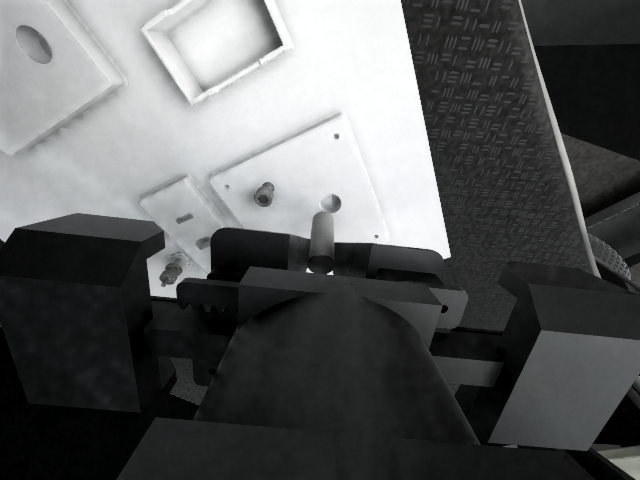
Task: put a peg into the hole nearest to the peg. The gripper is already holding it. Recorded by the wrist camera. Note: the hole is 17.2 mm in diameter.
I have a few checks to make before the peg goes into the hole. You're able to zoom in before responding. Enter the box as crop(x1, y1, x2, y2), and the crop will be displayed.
crop(260, 170, 380, 290)
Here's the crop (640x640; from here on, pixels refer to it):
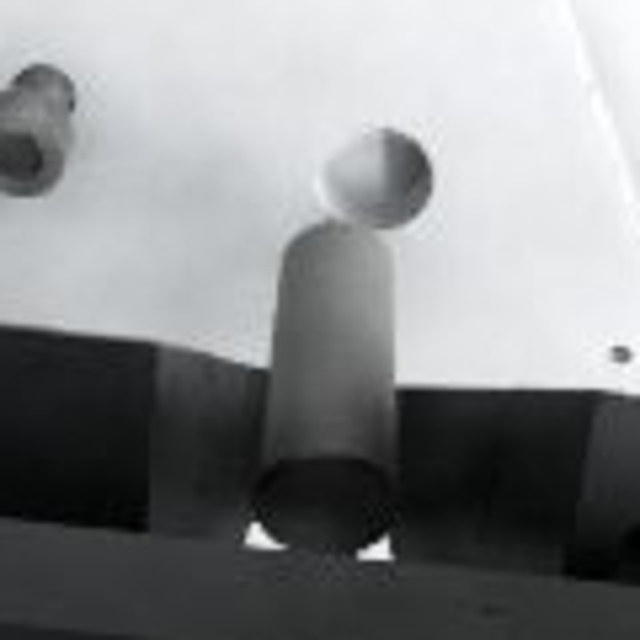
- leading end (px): (337, 268)
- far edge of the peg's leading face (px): (338, 316)
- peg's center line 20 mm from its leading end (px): (333, 353)
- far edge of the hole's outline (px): (373, 232)
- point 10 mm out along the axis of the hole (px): (374, 215)
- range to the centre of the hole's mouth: 20.3 cm
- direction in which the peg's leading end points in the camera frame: [0.04, -0.60, 0.80]
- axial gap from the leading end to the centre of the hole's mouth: 18 mm
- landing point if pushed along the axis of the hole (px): (339, 202)
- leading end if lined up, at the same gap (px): (375, 247)
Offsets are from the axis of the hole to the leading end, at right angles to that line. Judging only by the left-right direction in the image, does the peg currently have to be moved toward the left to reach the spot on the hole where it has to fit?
No
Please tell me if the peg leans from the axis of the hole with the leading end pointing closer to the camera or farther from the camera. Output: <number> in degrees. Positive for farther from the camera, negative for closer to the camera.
0.1
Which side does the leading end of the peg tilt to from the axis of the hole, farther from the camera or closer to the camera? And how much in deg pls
0.1° farther
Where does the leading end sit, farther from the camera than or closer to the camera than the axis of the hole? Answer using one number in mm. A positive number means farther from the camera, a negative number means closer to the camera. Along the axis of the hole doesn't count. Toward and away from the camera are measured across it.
3
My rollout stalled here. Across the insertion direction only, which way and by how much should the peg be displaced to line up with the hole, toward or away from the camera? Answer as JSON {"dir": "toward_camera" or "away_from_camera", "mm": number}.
{"dir": "toward_camera", "mm": 3}
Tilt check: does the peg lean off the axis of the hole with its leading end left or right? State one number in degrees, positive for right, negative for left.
1.0
